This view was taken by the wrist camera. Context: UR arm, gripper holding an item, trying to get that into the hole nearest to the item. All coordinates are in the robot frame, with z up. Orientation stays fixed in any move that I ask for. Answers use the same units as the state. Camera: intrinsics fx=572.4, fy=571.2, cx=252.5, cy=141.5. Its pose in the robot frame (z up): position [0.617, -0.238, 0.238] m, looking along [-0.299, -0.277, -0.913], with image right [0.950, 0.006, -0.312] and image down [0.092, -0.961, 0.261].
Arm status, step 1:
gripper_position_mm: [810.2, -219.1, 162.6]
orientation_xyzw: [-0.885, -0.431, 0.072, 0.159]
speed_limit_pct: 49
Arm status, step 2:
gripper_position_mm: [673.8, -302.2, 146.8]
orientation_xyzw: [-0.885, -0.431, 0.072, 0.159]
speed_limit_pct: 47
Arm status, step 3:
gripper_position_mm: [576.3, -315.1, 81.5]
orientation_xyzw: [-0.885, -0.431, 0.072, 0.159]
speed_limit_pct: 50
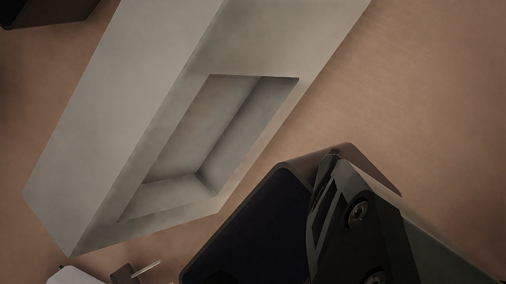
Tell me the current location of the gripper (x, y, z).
[576.3, -315.1, 81.5]

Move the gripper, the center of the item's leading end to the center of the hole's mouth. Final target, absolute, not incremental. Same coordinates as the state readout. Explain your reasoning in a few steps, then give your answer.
Now at [576.3, -315.1, 81.5]
Move by [-21.0, 14.9, -8.6]
x: 576.3 - 21.0 = 555.3
y: -315.1 + 14.9 = -300.2
z: 81.5 - 8.6 = 72.9
=> [555.3, -300.2, 72.9]

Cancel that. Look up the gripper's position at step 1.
[810.2, -219.1, 162.6]
